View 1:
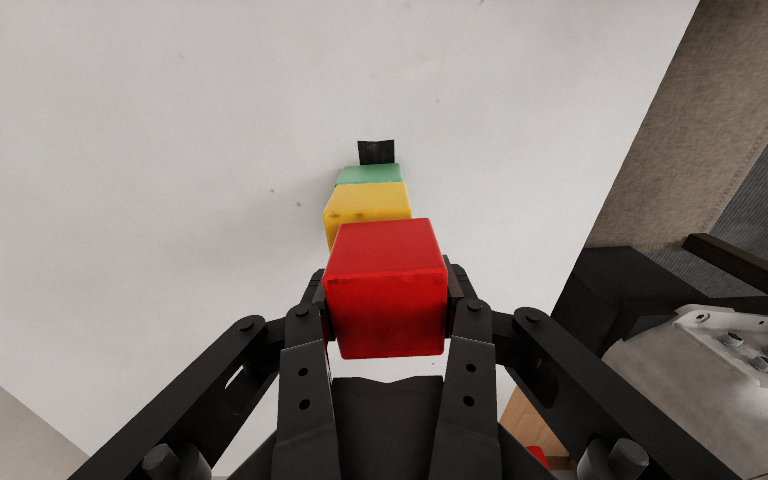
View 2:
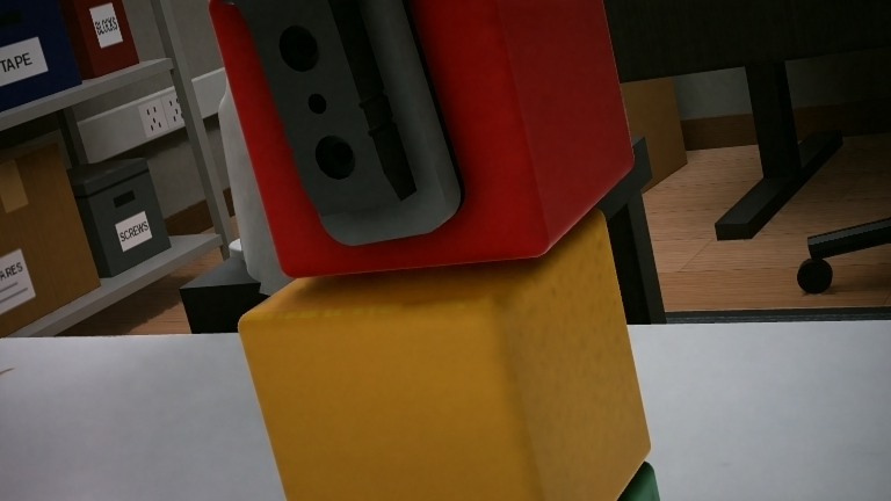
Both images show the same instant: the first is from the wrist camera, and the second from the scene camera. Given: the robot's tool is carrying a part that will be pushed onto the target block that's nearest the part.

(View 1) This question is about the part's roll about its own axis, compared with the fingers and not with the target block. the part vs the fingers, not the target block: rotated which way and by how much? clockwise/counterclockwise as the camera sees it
counterclockwise, 2°

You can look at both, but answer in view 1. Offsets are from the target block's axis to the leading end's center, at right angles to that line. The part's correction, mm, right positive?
-10.1 mm

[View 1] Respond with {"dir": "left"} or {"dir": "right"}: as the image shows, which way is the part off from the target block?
{"dir": "right"}

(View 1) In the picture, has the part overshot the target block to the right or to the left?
It has overshot to the right.

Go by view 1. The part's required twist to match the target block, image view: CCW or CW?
CW

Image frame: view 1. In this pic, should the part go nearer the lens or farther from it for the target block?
Nearer

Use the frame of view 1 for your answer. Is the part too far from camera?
Yes
